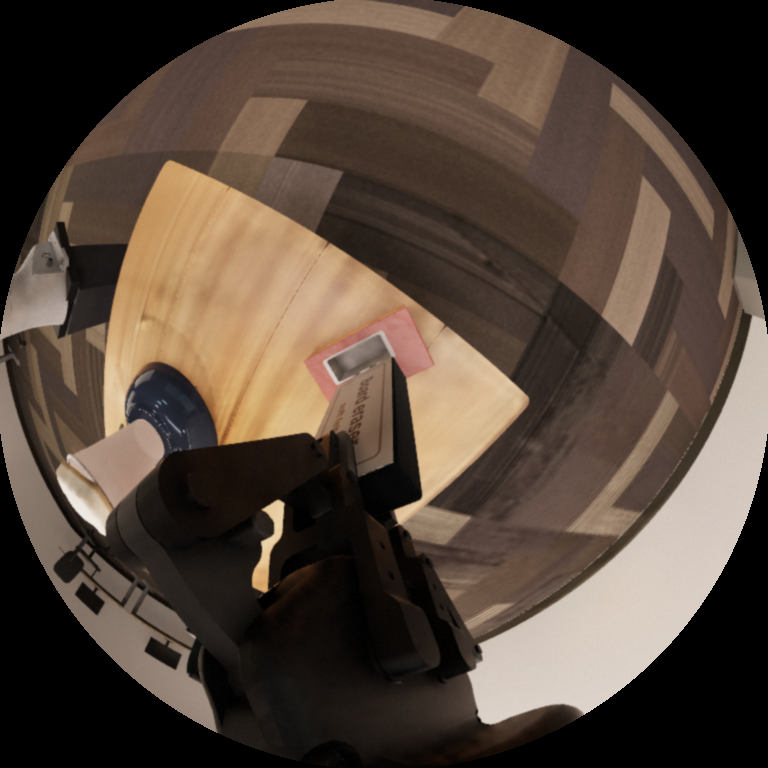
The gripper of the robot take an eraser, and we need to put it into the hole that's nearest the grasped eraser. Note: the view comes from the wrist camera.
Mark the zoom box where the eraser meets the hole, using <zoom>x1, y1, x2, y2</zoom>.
<zoom>280, 280, 500, 500</zoom>
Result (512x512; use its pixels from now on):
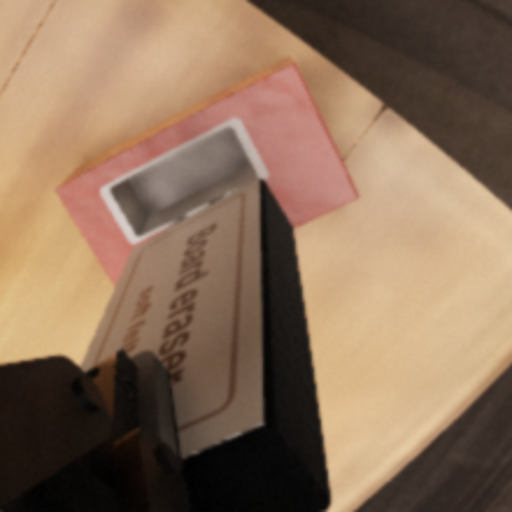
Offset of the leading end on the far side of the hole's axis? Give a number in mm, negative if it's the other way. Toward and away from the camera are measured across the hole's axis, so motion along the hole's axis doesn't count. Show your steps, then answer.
Leading end at (211, 238), hole at (182, 183)
Gap along the axis ≈ 30.6 mm
Pushed straight in, it lands at (216, 212)
Its miss has a component of 18.3 px to the far side
Scale that way ≈ 2.33 px/mm
Offset = 18.3 / 2.33 = 7.9 mm
=> 7.9
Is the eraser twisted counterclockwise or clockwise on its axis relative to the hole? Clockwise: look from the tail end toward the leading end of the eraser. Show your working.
Across its leading end, its midline runs from (148, 273) to (278, 201)
Matched to the hole, that would run from (145, 270) to (280, 205)
So it's rolled about 4° counterclockwise
=> Counterclockwise
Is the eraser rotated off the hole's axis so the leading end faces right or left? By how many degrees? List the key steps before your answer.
Leading end at (211, 238)
50 mm back along its center line: (199, 303)
If it were straight, that would be at (199, 300)
The difference has a component of 1.5 px right
At about 3.42 px/mm, that's 1.5 / 3.42 = 0.4 mm
Its tail end leans asin(0.4 / 50) = 0° that way
=> 0 degrees
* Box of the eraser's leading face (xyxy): [130, 174, 294, 297]
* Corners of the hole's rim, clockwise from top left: (108, 188), (231, 124), (259, 177), (137, 238)
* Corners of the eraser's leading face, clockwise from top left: (130, 249), (261, 174), (294, 228), (165, 297)
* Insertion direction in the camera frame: [0.02, -0.36, 0.93]
